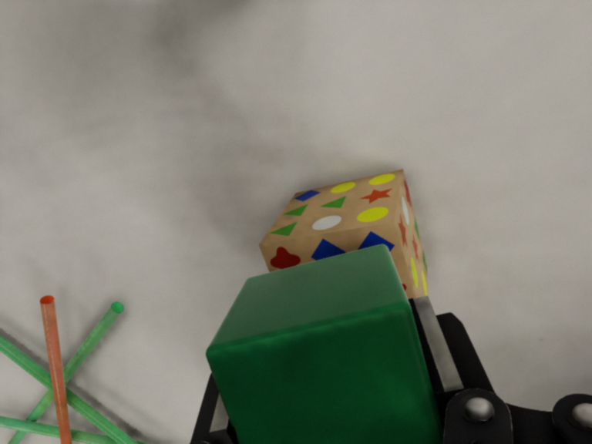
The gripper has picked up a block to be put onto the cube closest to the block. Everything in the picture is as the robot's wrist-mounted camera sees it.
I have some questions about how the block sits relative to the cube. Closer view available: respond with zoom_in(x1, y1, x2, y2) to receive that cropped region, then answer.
zoom_in(150, 84, 510, 444)
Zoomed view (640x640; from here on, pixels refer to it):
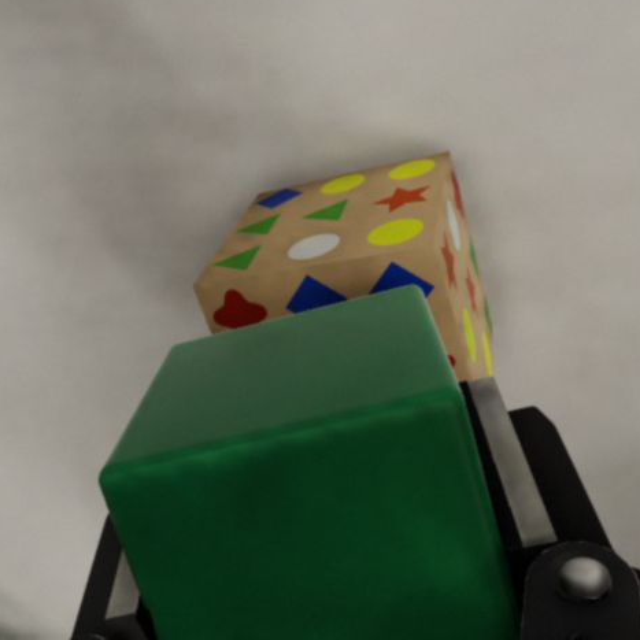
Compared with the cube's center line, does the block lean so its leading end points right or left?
left
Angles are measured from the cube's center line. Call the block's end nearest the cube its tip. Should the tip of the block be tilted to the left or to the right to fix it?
The tip should be tilted to the right.
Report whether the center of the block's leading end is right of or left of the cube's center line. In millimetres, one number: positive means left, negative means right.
0.0
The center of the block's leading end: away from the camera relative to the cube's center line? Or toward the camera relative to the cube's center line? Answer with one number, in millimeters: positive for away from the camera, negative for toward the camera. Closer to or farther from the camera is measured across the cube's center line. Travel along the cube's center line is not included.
0.1
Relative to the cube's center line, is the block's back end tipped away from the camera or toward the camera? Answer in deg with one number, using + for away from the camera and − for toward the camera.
-15
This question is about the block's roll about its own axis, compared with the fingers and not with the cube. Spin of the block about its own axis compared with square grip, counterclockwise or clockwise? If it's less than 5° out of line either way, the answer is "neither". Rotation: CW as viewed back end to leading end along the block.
neither
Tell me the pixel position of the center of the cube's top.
(341, 373)
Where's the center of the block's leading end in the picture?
(325, 429)
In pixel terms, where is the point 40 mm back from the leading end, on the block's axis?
(322, 555)
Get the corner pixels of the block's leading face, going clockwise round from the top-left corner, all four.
(168, 343), (419, 280), (480, 512), (241, 561)
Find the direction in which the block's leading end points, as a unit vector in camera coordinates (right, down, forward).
[0.09, -0.23, 0.97]
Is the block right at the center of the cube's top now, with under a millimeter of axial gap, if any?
no
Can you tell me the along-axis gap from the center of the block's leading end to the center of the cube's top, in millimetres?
18.6 mm
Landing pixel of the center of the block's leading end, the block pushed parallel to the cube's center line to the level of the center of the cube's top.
(341, 374)
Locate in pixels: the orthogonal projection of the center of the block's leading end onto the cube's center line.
(325, 428)
